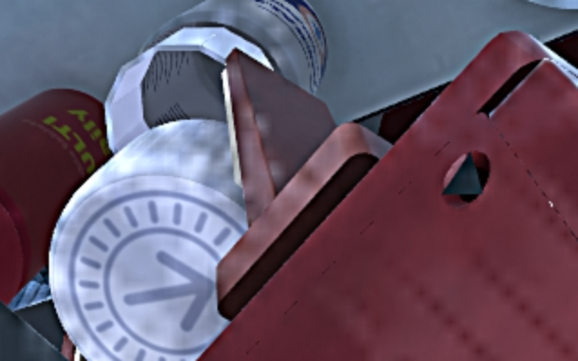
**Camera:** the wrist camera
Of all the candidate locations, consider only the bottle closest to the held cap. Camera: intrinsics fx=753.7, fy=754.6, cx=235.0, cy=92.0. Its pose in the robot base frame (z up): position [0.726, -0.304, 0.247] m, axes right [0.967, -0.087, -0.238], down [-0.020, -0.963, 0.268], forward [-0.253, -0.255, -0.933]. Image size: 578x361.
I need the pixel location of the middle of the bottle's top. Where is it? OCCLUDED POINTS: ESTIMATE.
(184, 127)
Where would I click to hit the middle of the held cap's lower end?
(208, 232)
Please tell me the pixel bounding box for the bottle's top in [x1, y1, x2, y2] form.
[105, 44, 268, 206]
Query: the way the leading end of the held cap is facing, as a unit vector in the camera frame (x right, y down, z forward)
[0.24, -0.25, 0.94]
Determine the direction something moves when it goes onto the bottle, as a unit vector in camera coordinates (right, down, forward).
[0.24, -0.27, 0.93]
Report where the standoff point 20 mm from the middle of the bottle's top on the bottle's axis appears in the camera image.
(156, 157)
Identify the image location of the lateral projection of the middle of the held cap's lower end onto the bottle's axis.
(138, 175)
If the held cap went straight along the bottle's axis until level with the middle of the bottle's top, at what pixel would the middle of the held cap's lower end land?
(243, 174)
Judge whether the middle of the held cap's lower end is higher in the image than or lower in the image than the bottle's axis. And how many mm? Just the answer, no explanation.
lower, 10.6 mm
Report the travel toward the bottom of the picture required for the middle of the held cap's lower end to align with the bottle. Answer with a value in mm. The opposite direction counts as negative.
-10.6
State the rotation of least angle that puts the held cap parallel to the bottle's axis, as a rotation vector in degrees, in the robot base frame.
[1, 0, 0]
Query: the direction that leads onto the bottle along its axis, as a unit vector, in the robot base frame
[0.00, 0.00, -1.00]
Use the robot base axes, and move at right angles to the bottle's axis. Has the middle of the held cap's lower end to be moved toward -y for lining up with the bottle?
no
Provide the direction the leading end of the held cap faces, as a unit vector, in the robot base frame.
[0.00, -0.02, -1.00]
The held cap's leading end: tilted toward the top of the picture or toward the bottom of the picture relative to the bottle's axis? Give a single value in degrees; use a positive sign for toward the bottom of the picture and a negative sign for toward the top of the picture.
1
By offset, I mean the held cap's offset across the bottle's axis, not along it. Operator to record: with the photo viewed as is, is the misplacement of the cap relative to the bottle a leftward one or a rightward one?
Rightward
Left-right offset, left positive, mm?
-14.2 mm
